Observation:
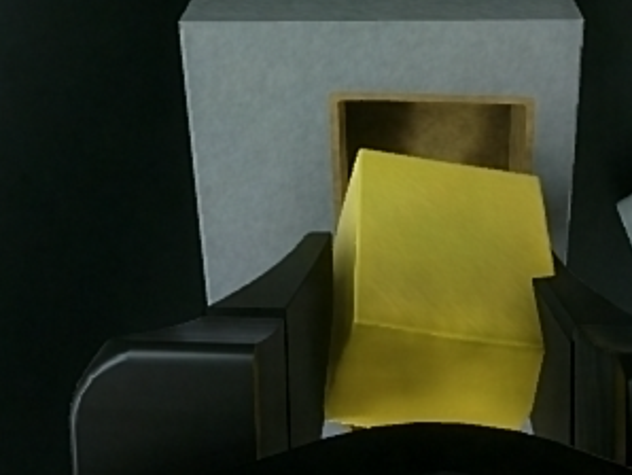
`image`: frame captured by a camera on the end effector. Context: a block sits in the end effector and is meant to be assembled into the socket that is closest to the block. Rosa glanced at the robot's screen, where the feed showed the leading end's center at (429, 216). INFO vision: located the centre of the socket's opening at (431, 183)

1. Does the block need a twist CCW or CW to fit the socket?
It needs a 12° twist CCW.

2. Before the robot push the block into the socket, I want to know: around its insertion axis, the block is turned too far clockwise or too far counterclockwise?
Too far clockwise

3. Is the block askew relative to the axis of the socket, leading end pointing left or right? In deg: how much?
right, 1°

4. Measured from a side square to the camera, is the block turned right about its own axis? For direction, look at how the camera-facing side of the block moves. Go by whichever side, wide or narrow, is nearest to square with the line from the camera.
yes

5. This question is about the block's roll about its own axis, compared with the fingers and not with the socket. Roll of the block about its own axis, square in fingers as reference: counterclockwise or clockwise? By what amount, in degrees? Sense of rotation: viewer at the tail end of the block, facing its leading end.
clockwise, 13°

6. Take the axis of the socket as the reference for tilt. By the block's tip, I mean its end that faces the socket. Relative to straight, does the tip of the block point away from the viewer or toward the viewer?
toward
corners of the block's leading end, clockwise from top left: (358, 146), (541, 173), (490, 277), (329, 254)
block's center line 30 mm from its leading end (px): (435, 364)
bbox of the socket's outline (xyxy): [337, 99, 528, 261]
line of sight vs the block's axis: 54°
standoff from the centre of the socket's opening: 11.6 mm
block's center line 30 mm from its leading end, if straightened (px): (437, 328)
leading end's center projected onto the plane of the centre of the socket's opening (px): (427, 182)
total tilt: 18°
